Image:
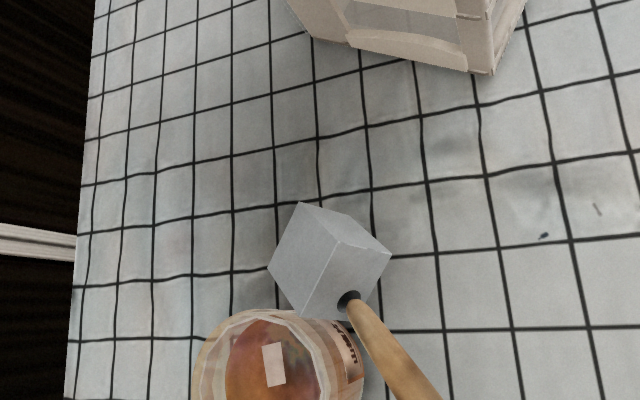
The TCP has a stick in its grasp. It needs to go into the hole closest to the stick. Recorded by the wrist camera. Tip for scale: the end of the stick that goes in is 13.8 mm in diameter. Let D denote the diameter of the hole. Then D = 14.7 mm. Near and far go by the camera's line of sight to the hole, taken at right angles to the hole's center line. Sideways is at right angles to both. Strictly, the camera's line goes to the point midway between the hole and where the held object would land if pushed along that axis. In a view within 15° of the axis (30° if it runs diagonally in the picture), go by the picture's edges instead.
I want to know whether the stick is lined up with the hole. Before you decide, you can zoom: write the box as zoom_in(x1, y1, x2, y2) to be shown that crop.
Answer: zoom_in(310, 280, 420, 390)
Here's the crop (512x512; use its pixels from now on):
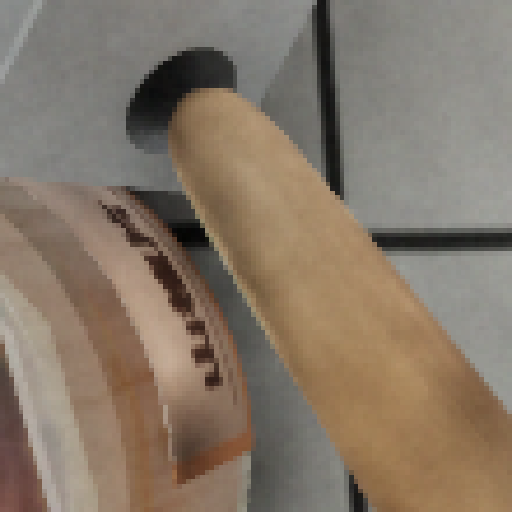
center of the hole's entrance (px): (181, 101)
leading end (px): (198, 112)
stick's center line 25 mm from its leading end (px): (293, 248)
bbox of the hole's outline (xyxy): [125, 47, 236, 154]
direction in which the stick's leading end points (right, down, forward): [-0.32, -0.34, 0.88]
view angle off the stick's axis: 41°
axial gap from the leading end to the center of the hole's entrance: 3.3 mm
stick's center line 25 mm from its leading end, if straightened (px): (323, 261)
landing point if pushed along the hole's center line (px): (183, 94)
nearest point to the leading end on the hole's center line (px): (196, 118)

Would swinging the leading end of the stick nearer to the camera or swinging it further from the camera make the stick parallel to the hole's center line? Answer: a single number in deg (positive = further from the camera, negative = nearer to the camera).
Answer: -11

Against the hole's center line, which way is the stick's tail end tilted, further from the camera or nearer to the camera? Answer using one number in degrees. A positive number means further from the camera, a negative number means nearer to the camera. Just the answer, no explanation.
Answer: -11
